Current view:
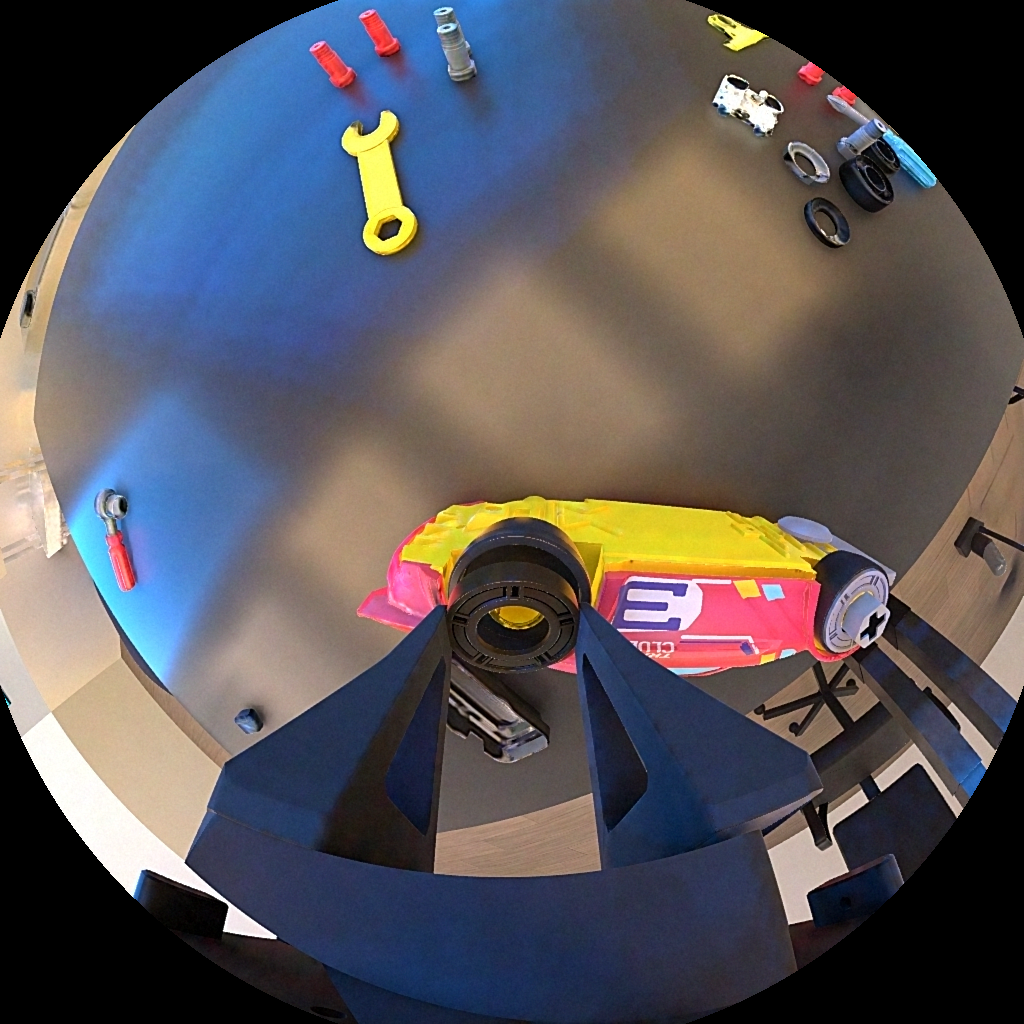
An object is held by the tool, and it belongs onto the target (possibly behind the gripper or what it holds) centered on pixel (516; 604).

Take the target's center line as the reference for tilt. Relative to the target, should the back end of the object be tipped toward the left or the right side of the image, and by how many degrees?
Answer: Toward the left side, 9 degrees

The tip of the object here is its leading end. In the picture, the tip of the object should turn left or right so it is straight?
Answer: right

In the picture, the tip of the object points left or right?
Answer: left

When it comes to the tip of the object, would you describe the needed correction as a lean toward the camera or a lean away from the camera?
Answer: Away

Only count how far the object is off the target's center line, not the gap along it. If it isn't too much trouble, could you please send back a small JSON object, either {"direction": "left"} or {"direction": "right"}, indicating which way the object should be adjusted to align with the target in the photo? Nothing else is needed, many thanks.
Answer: {"direction": "right"}

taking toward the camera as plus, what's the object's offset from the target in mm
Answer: +1.9 mm

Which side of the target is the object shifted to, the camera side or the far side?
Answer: The camera side, 1.9 mm.
